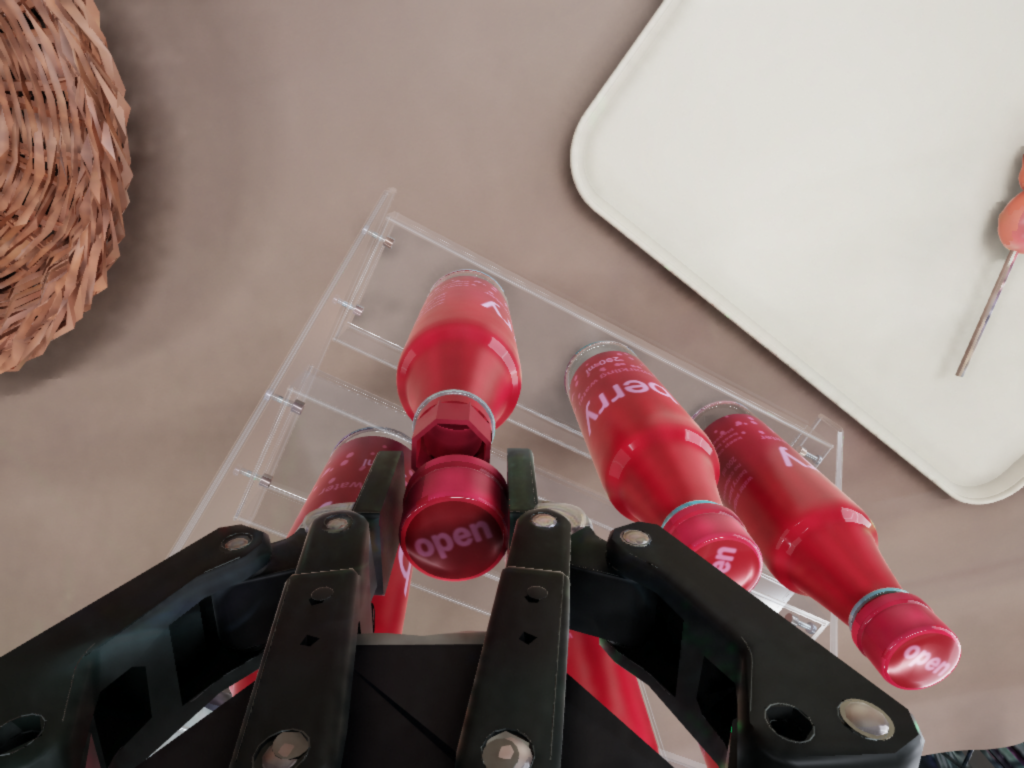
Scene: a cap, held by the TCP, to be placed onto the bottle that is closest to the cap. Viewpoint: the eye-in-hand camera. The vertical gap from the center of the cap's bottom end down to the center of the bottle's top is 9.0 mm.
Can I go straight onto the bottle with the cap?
Not yet. Tilt the cap's back end 4° toward the viewer, pivoting on its leading end. Shift the cap 3 mm to the left and 9 mm toward the viewer. Then guide it straight on.
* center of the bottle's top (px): (450, 455)
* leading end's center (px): (457, 499)
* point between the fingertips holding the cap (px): (459, 485)
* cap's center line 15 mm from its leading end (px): (454, 534)
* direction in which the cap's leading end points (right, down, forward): [-0.04, -0.41, 0.91]
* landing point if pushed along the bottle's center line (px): (458, 483)
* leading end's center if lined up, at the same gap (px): (449, 470)
